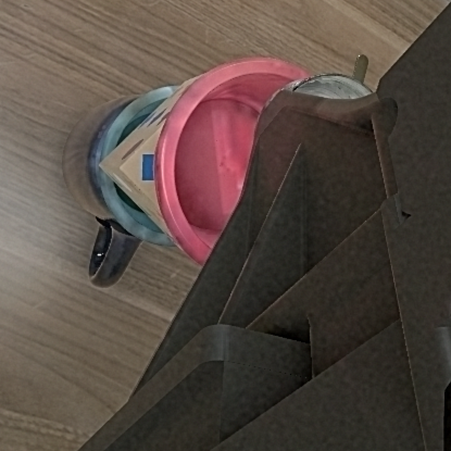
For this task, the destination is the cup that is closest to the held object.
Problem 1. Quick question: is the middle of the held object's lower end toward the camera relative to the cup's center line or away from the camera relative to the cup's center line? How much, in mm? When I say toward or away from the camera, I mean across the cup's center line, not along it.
away, 3 mm
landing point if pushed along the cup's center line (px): (275, 144)
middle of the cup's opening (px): (266, 165)
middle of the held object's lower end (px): (310, 143)
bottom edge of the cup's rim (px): (264, 264)
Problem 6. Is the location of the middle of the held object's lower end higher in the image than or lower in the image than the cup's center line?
higher
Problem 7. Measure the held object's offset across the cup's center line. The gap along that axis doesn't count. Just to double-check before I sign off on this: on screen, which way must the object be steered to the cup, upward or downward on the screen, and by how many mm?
Downward, 7 mm
